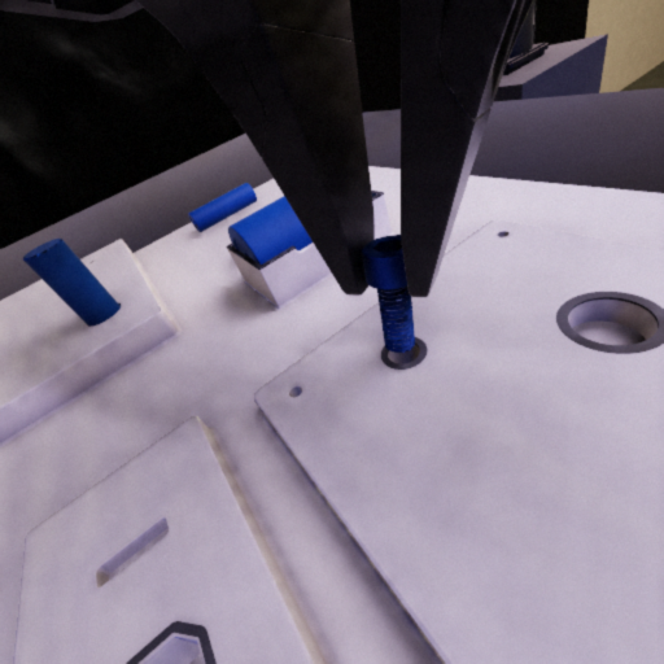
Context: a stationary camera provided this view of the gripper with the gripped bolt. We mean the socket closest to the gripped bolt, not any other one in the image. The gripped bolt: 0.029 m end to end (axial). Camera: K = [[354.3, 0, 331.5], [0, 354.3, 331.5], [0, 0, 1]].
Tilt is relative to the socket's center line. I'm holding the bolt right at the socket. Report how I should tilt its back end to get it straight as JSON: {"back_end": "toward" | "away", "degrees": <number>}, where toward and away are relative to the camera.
{"back_end": "toward", "degrees": 5.5}
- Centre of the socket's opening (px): (403, 351)

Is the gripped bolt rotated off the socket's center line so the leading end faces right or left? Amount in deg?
Left, 6.2 degrees

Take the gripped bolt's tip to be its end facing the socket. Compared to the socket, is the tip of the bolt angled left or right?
Left.
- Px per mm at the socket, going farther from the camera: 2.6
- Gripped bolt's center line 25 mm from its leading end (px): (390, 259)

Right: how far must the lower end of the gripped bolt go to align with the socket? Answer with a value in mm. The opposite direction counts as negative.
0.5
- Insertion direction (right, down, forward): [0.30, 0.72, 0.62]
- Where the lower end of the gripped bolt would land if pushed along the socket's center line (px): (401, 351)
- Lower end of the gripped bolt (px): (399, 344)
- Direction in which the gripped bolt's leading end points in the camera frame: [0.20, 0.80, 0.56]
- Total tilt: 8.2 degrees
